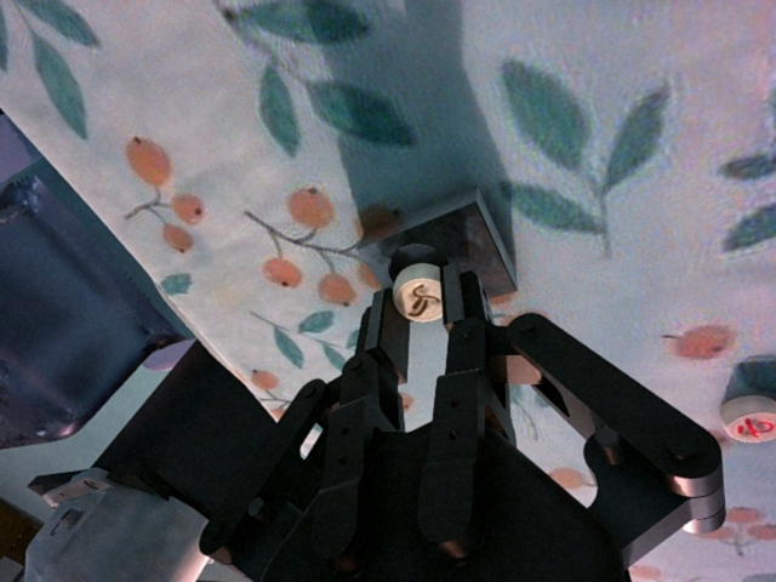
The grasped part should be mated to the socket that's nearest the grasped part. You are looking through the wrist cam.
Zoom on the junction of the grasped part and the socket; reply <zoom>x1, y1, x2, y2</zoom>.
<zoom>350, 200, 500, 350</zoom>
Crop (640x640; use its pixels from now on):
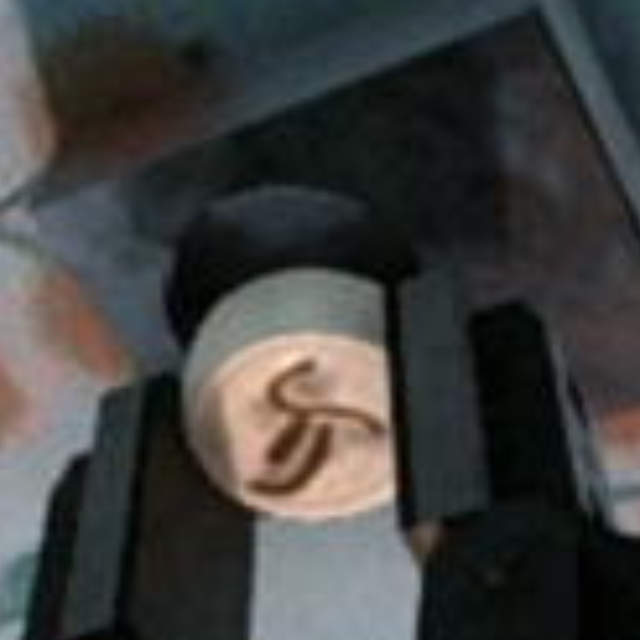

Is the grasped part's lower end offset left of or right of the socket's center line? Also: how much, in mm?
right, 3.0 mm

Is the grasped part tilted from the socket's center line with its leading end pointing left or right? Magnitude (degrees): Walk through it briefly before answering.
Leading end at [310, 365]
10 mm back along its center line: [310, 427]
If it were straight, that would be at [296, 425]
The difference has a component of 14.2 px right
At about 10.34 px/mm, that's 14.2 / 10.34 = 1.4 mm
Its rear end leans asin(1.4 / 10) = 8° that way, so its leading end points left
Answer: left, 8°

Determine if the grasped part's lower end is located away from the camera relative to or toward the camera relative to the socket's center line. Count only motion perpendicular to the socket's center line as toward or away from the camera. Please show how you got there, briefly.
Leading end at [310, 365], socket at [295, 304]
Gap along the axis ≈ 4.0 mm
Pushed straight in, it lands at [315, 343]
Its miss has a component of 32.6 px away from the camera
Scale that way ≈ 7.9 px/mm
Offset = 32.6 / 7.9 = 4.1 mm
Answer: away
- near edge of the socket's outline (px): [323, 191]
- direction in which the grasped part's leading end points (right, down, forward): [0.07, -0.61, 0.79]
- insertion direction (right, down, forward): [0.20, -0.59, 0.78]
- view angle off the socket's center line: 35°
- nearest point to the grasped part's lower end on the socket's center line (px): [289, 326]
